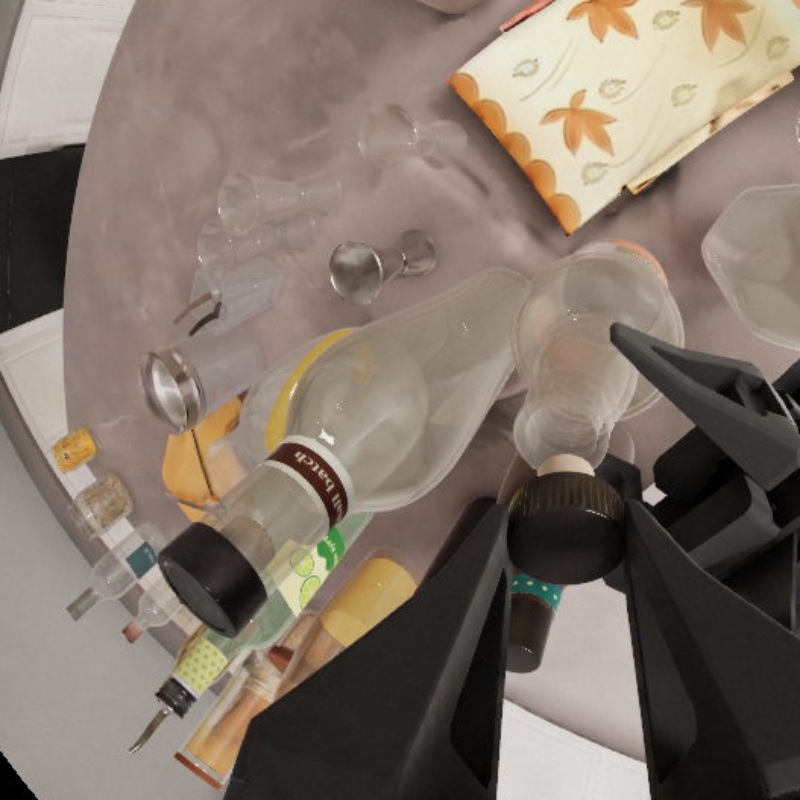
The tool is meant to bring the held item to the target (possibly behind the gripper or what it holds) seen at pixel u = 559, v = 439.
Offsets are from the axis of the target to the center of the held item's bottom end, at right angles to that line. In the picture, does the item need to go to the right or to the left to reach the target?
It needs to go to the left.
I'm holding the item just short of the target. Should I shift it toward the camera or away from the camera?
I should shift it away from the camera.
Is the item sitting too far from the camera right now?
No
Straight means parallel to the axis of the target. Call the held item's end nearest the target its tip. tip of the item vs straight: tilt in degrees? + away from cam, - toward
-2.4°
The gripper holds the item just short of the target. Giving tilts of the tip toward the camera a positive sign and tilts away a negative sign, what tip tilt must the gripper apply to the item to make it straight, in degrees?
-2.4°
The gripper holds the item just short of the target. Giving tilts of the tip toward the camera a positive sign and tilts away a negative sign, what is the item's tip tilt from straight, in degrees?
+2.4°
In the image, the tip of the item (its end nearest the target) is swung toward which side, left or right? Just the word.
left
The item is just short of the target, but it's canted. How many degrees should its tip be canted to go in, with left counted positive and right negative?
-12.0°
